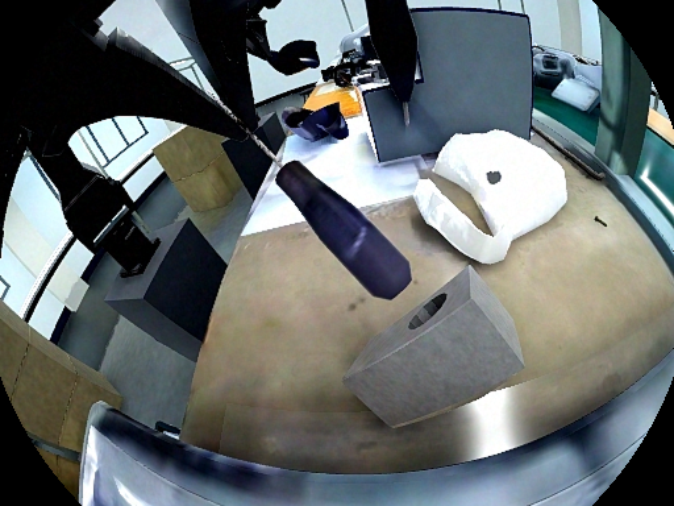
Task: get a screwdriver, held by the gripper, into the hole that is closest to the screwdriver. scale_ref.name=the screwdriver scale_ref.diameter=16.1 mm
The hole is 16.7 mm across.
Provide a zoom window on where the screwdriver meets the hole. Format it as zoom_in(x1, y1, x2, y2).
zoom_in(200, 140, 470, 410)
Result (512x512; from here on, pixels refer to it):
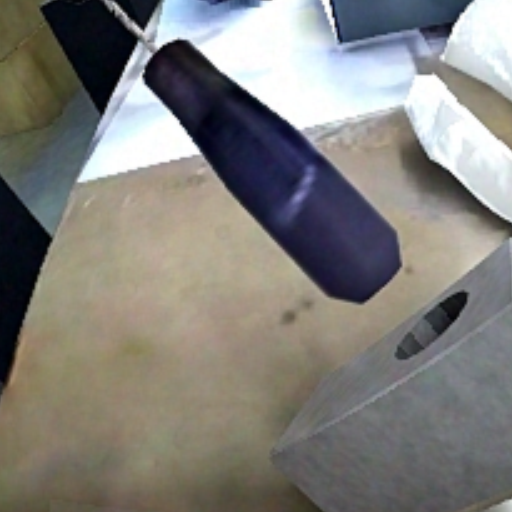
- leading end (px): (381, 285)
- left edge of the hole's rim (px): (394, 358)
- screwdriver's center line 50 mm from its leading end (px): (187, 82)
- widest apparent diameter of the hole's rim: 98 px
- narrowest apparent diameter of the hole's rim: 26 px
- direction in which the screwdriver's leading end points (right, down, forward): [0.67, 0.72, -0.18]
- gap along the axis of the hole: 11.1 mm
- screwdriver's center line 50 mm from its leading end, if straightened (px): (184, 79)
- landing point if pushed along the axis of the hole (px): (424, 332)
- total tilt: 2 degrees
